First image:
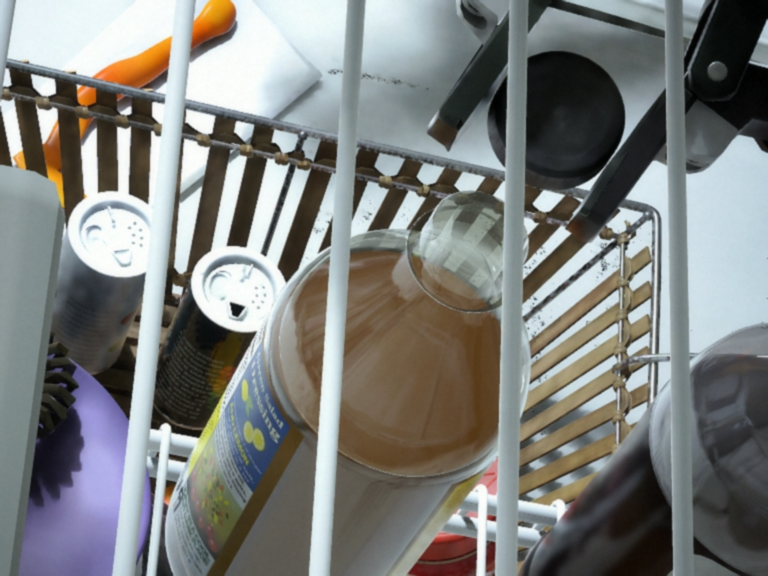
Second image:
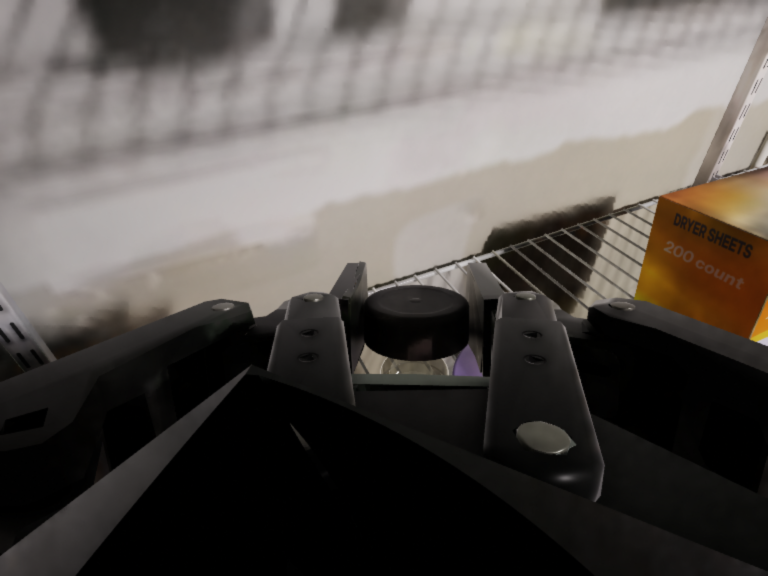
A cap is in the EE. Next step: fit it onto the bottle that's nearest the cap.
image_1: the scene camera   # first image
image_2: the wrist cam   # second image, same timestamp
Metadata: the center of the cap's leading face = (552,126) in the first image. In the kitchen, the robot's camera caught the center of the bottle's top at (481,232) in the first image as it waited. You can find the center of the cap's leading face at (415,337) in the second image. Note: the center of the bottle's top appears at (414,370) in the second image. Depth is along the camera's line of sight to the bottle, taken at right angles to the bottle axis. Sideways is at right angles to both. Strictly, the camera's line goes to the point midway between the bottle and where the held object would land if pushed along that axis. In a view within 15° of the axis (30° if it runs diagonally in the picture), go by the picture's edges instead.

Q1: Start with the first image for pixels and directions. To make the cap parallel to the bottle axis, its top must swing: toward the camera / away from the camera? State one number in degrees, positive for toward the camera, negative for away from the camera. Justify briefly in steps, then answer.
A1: Lower end at (552,126)
10 mm back along its center line: (560,114)
If it were straight, that would be at (567,102)
The difference has a component of 12.6 px toward the camera
At about 3.4 px/mm, that's 12.6 / 3.4 = 3.7 mm
Its top leans asin(3.7 / 10) = 22° that way, so its lower end points away from the camera
Answer: -22

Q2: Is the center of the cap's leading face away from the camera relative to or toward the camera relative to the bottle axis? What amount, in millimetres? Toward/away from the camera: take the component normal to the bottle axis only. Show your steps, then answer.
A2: The first image: lower end at (552,126), bottle at (481,232)
The second image: lower end at (415,337), bottle at (414,370)
Let g be the gap along the axis, d the offset away from the first image's camera, and s the offset to the right in the first image
s ≈ 0.5 mm
In the first image it looks 29.2 mm out along the axis: 0.6 g + 0.8 d = 29.2
In the second image it looks 9.5 mm out along the axis: 0.64 g - 0.77 d - 0.04 s = 9.5
Solving: g = 30.9 mm, d = 13.3 mm
Answer: Away, 13.3 mm
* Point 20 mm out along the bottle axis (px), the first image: (510,188)
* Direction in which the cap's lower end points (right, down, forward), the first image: [-0.11, 0.20, 0.97]
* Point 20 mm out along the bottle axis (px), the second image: (415,330)
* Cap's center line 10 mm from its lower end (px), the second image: (415,305)
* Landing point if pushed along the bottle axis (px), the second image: (414,401)
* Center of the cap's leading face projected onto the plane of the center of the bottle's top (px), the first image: (507,196)
